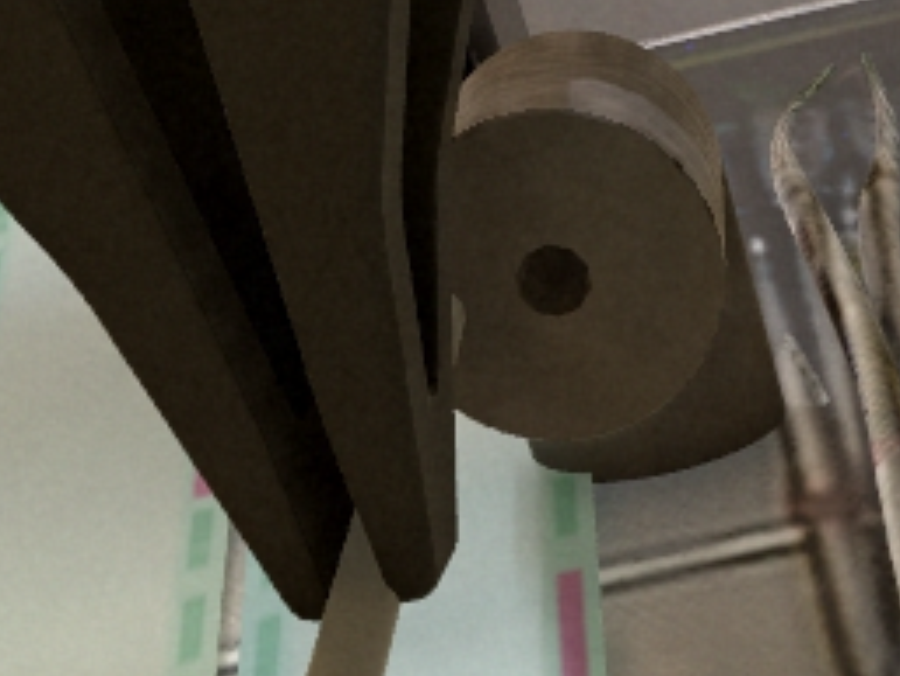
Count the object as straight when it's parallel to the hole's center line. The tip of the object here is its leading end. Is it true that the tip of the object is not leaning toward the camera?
No

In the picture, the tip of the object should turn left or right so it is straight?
right

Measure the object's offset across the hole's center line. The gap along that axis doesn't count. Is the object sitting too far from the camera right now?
Yes

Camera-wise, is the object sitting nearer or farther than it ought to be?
farther

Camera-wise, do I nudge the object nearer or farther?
nearer

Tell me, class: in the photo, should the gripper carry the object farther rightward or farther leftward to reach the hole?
It should carry it farther rightward.

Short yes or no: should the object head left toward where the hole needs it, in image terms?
No
